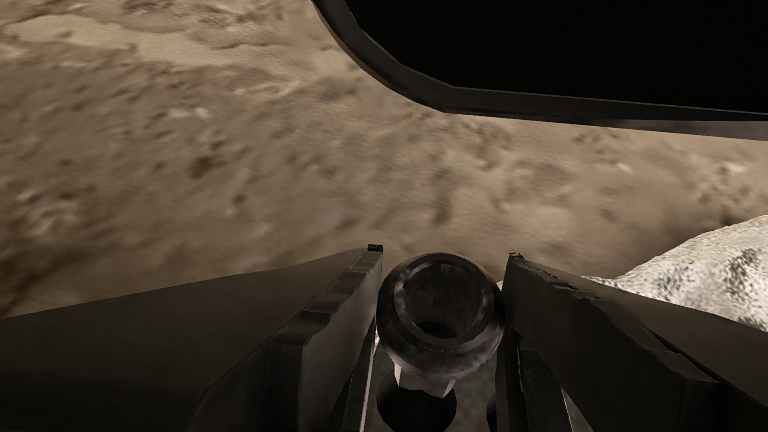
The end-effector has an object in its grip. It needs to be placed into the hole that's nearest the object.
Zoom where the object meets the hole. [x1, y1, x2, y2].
[260, 142, 550, 432]
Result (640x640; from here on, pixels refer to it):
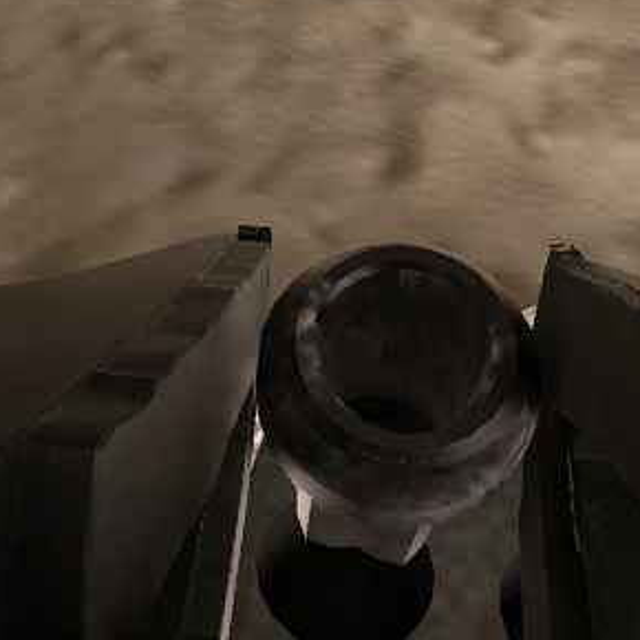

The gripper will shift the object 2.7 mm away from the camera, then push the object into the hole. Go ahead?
Not yet. Swing the object's back end 15° away from the camera, pivoting on its bottom. Then make that move, and push it straight in.
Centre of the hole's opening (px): (345,569)
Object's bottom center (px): (372,472)
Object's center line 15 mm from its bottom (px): (388,411)
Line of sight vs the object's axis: 19°
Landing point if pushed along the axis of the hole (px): (341,593)
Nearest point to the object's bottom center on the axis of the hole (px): (376,447)
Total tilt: 15°
